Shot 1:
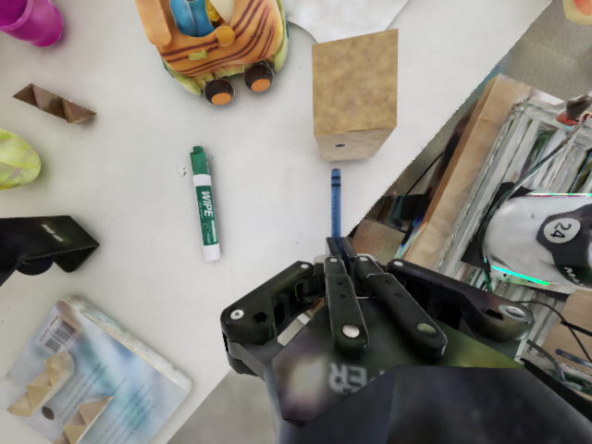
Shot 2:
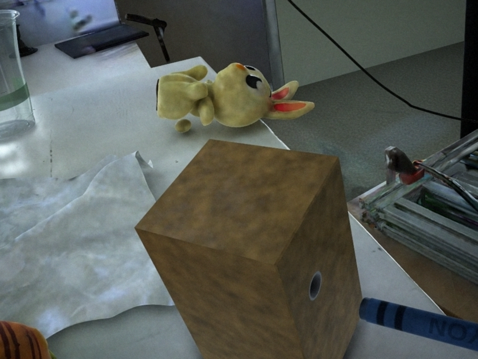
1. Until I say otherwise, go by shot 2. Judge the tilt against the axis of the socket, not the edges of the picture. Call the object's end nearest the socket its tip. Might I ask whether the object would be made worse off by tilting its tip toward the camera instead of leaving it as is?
No
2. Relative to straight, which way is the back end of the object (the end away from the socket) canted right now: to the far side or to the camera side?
Camera side
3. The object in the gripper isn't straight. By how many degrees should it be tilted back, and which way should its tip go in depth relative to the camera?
3°, tip toward the camera
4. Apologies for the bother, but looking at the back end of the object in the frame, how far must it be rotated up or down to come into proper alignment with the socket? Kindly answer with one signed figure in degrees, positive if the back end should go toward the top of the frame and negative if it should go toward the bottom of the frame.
-2°
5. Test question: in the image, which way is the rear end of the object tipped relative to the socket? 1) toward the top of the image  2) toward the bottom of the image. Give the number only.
1
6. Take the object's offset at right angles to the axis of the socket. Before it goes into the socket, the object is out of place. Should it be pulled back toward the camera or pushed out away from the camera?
Pushed out
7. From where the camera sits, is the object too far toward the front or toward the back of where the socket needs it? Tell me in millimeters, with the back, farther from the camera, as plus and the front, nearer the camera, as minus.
-1.9 mm
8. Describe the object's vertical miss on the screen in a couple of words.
Too far down
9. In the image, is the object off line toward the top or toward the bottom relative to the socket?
Toward the bottom
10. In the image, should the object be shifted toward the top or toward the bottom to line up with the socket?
Toward the top
